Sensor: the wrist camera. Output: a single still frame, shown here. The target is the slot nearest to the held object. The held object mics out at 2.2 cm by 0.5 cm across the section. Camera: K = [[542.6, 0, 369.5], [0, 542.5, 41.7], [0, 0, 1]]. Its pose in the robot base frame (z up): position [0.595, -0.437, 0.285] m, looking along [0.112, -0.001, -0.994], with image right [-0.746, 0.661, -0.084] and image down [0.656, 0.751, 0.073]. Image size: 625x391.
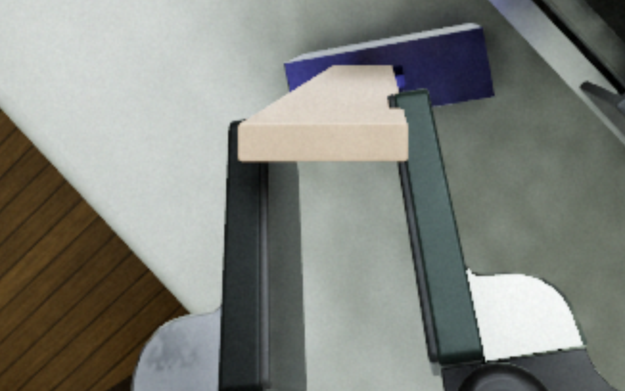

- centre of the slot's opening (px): (371, 81)
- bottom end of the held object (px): (362, 71)
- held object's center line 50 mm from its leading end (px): (355, 84)
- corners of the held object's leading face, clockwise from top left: (332, 65), (391, 65), (391, 78), (332, 78)
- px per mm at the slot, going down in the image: 2.6
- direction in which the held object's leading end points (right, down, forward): [0.02, -0.01, 1.00]

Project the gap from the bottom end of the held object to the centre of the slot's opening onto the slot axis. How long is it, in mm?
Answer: Can't tell exactly when looking along the axis: roughly 0 to 18 mm. A look from the side would settle it.
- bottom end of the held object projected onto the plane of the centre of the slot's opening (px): (364, 69)

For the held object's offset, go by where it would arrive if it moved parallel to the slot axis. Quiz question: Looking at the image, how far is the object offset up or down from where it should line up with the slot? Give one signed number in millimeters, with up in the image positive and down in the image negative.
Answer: +5 mm

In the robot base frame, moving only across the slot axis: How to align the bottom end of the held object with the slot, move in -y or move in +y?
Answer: +y

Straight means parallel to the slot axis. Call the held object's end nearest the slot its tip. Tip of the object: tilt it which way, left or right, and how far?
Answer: 3° to the right

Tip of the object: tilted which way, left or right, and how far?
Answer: 3° to the left

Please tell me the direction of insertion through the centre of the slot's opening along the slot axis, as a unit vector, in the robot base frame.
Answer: [0.00, 0.00, -1.00]

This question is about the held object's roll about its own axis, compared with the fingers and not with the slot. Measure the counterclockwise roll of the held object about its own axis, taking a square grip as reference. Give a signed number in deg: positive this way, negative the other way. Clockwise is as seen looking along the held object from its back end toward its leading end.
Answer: -9

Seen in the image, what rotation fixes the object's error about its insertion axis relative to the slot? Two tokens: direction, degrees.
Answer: anticlockwise 10

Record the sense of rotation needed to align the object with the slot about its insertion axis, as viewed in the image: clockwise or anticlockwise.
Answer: anticlockwise

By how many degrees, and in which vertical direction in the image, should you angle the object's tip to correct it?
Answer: 3° up

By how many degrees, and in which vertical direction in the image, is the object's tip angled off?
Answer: 3° down

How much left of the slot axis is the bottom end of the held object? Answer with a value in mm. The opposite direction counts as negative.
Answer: 3

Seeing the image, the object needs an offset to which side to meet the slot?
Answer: The right

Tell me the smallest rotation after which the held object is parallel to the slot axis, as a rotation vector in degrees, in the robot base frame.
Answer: [0, 5, 0]
